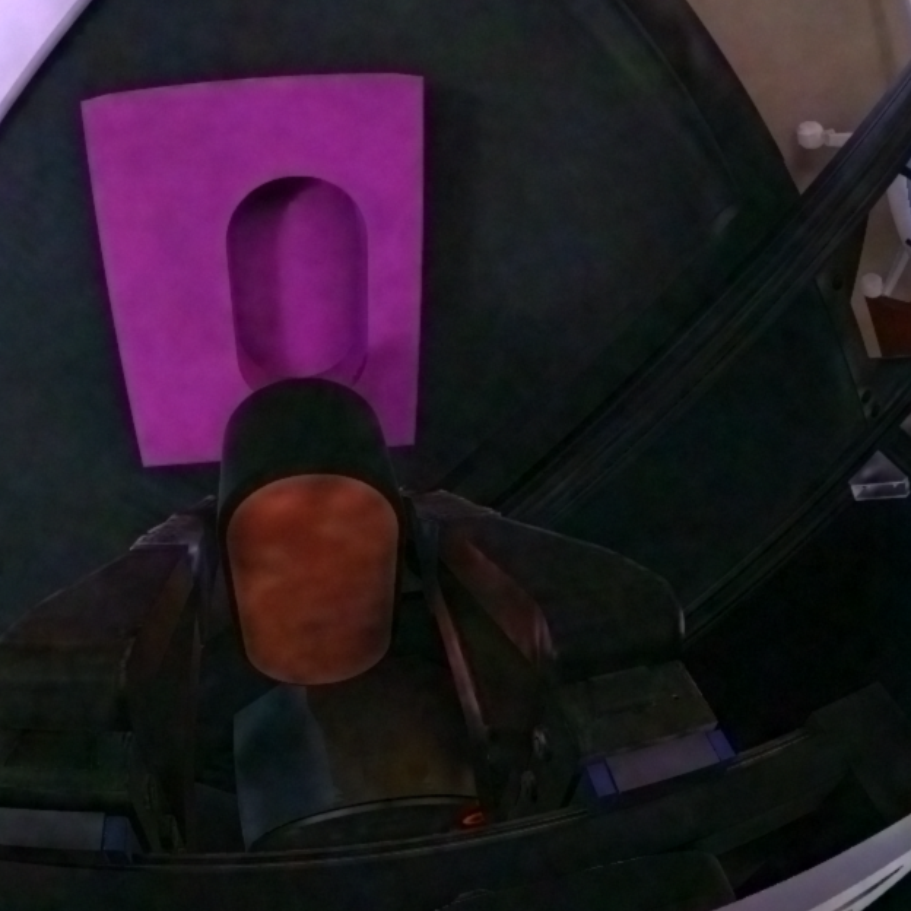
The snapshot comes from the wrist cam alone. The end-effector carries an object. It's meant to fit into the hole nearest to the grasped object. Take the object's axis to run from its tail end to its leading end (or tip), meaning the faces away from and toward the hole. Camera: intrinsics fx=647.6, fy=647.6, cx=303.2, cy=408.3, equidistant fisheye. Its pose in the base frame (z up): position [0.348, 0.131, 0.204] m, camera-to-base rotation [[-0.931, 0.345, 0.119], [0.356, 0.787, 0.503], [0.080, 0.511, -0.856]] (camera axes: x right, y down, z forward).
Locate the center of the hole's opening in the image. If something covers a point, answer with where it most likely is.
(300, 300)
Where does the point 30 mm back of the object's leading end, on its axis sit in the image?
(314, 585)
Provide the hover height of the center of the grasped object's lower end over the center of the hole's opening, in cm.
4.30 cm
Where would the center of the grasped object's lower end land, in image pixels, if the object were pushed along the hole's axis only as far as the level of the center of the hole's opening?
(293, 408)
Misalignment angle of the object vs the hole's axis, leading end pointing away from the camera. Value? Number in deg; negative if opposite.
0
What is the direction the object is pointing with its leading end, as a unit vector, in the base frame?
[-0.02, 0.00, -1.00]
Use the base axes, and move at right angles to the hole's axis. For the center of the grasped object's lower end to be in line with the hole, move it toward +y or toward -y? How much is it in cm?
-y, 3.18 cm
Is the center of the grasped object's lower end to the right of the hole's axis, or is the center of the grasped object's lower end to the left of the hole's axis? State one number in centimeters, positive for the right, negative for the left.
-0.68
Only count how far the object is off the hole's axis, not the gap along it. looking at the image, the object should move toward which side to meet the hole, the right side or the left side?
the right side
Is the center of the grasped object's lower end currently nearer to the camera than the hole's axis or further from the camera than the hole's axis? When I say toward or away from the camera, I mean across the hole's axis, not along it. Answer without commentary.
Further
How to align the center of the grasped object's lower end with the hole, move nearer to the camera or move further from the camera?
Nearer
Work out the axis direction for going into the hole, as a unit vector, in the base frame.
[0.00, 0.00, -1.00]
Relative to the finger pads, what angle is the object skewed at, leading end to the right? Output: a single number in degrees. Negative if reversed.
0
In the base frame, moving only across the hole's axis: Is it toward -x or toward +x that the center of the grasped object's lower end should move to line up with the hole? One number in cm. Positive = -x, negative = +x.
1.43
